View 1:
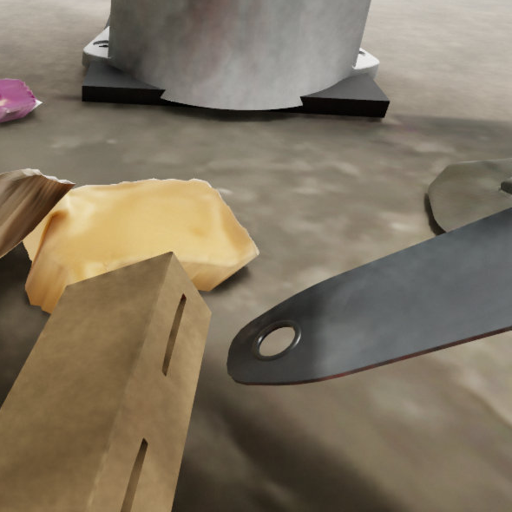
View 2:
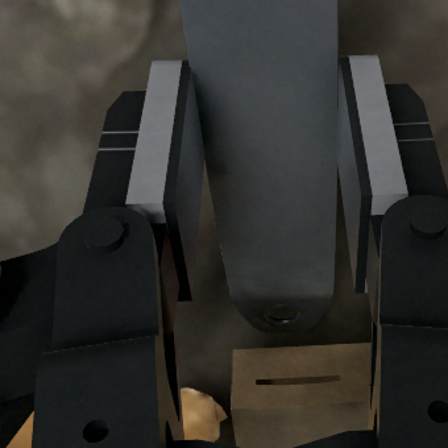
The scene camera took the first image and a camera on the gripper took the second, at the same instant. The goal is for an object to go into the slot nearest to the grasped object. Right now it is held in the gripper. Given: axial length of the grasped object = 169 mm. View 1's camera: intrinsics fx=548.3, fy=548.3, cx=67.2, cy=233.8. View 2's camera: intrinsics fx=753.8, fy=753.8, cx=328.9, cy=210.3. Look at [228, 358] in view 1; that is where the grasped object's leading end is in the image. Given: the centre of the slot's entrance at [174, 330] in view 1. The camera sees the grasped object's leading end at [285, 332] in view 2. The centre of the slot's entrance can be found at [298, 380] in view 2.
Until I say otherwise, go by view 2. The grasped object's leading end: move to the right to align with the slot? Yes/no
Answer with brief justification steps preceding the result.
Leading end at [285, 332], slot at [298, 380]
Gap along the axis ≈ 5.3 mm
Pushed straight in, it lands at [285, 343]
Its miss has a component of 10.9 px to the left
Scale that way ≈ 3.67 px/mm
Offset = 10.9 / 3.67 = 3.0 mm
Answer: Yes
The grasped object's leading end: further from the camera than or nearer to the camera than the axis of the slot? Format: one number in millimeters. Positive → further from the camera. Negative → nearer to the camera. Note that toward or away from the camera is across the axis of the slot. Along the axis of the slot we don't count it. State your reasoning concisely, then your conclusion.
View 2: leading end at [285, 332], slot at [298, 380]
View 1: leading end at [228, 358], slot at [174, 330]
Let g be the gap along the axis, d the offset away from view 2's camera, and s the offset to the right in view 2
s ≈ -3.0 mm
In view 2 it looks 13.2 mm out along the axis: 0.53 g + 0.85 d + 0.01 s = 13.2
In view 1 it looks 9.2 mm out along the axis: 0.89 g + 0.28 d - 0.36 s = 9.2
Solving: g = 5.3 mm, d = 12.3 mm
Answer: +12.3
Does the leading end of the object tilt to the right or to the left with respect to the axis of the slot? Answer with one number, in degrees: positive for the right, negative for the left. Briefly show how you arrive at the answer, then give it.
Leading end at [285, 332]
50 mm back along its center line: [277, 228]
If it were straight, that would be at [278, 202]
The difference has a component of 2.5 px to the left
At about 4.49 px/mm, that's 2.5 / 4.49 = 0.6 mm
Its rear end leans asin(0.6 / 50) = 1° that way, so its leading end points to the right
Answer: +1
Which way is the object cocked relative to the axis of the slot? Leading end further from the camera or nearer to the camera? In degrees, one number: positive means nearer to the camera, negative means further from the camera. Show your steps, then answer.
If it were straight, the object would be seen about 35° from end-on
It's seen about 27° from end-on
Its rear end leans 35 - 27 = 8° nearer to the camera, so its leading end points further from the camera
Answer: -8
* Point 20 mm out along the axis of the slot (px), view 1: [272, 307]
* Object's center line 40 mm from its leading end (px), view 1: [439, 287]
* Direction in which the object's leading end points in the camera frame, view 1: [-0.68, 0.42, 0.59]
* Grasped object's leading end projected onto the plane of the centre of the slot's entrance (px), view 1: [205, 362]
